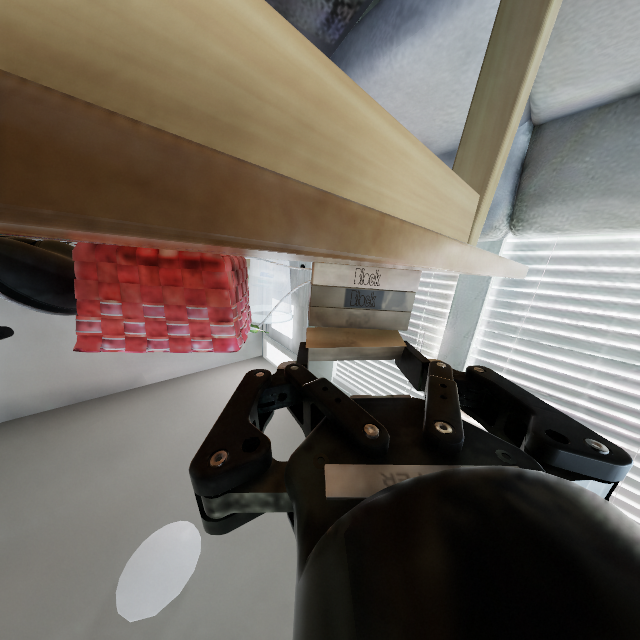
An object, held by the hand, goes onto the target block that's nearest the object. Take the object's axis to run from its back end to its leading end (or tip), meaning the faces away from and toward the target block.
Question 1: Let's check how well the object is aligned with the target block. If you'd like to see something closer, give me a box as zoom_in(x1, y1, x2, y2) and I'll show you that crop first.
zoom_in(200, 210, 420, 430)
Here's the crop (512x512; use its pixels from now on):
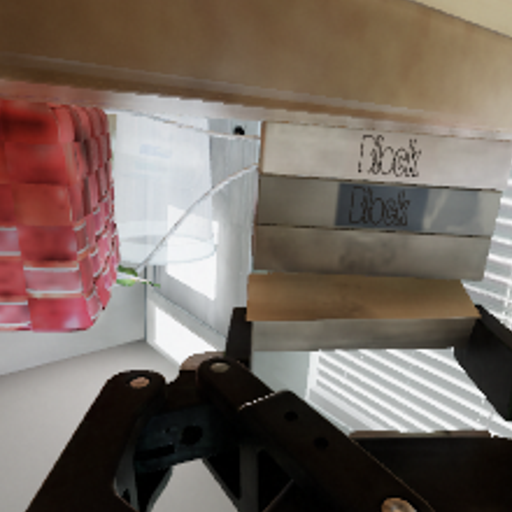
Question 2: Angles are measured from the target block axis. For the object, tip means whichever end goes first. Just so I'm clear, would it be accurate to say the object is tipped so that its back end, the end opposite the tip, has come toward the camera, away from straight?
No
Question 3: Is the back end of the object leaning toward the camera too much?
No
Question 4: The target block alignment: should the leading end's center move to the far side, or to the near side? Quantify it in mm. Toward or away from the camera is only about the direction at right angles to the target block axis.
Unclear from this view: probably between 5.0 mm to the near side and 8.0 mm to the far side. I'd look again from closer, or from another side.
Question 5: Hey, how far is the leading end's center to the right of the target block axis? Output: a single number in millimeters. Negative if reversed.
0.2
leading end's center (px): [358, 293]
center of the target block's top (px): [361, 265]
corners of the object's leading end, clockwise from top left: [247, 272], [455, 269], [482, 317], [246, 321]
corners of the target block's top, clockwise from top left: [249, 249], [450, 259], [484, 282], [252, 271]
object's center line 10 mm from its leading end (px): [355, 315]
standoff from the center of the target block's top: 8.8 mm
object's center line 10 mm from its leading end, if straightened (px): [354, 321]
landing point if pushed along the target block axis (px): [361, 268]
